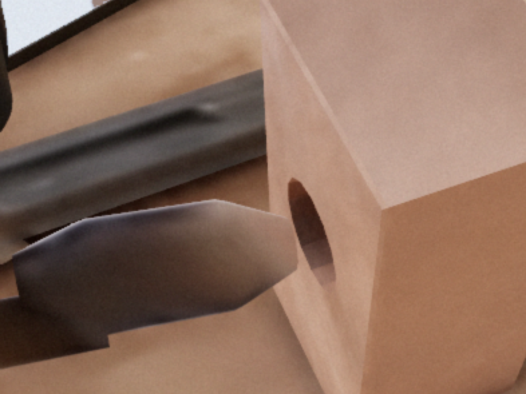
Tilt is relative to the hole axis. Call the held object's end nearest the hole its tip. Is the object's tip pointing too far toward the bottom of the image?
Yes

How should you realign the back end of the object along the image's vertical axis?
Tilt it down

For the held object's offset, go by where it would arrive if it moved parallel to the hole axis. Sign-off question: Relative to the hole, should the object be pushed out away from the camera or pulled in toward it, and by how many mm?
In toward the camera, 1.7 mm

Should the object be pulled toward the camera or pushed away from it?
pulled

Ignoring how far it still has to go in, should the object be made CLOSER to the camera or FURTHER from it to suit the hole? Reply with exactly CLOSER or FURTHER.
CLOSER
